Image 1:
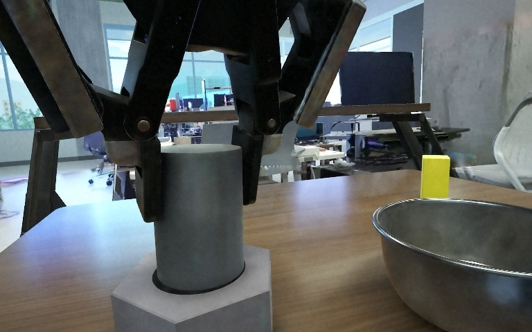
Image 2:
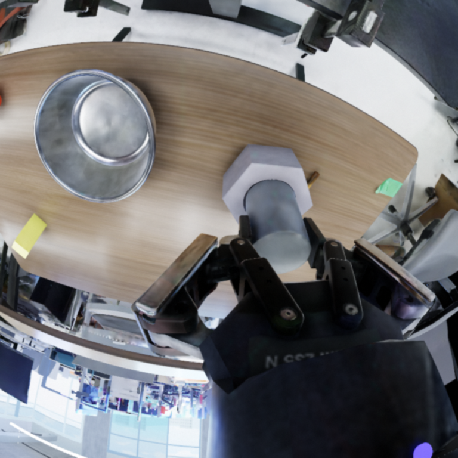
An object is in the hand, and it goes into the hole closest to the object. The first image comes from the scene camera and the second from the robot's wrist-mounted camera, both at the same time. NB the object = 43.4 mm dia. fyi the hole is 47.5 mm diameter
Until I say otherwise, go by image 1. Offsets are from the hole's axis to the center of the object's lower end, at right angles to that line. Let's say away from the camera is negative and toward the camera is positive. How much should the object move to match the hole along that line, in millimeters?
-2.5 mm
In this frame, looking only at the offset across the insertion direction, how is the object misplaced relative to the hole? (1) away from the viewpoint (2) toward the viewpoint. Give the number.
2
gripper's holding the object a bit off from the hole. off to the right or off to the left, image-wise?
to the right
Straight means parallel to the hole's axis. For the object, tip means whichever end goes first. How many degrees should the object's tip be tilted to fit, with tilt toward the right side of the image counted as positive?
2°
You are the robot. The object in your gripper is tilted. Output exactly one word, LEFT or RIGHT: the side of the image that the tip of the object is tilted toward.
LEFT
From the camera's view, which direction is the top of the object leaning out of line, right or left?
Right
